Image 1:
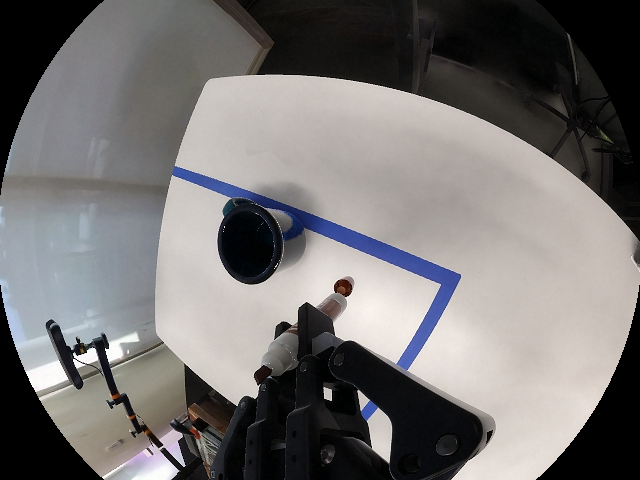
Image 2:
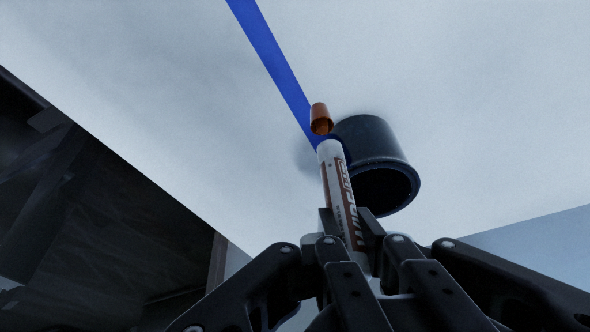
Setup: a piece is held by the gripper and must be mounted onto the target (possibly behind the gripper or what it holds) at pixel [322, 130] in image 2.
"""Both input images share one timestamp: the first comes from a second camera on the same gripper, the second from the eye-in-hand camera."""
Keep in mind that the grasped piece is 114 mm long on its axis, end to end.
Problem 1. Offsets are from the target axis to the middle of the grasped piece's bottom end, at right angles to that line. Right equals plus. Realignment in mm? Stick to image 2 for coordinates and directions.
-2.1 mm
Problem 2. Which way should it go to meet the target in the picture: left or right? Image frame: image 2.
Left
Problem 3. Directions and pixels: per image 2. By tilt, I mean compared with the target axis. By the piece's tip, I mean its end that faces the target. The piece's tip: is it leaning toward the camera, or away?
toward
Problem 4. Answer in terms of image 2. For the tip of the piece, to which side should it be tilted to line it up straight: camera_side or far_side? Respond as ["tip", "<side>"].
["tip", "far_side"]
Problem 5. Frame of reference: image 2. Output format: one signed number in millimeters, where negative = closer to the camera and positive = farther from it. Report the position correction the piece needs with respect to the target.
4.0
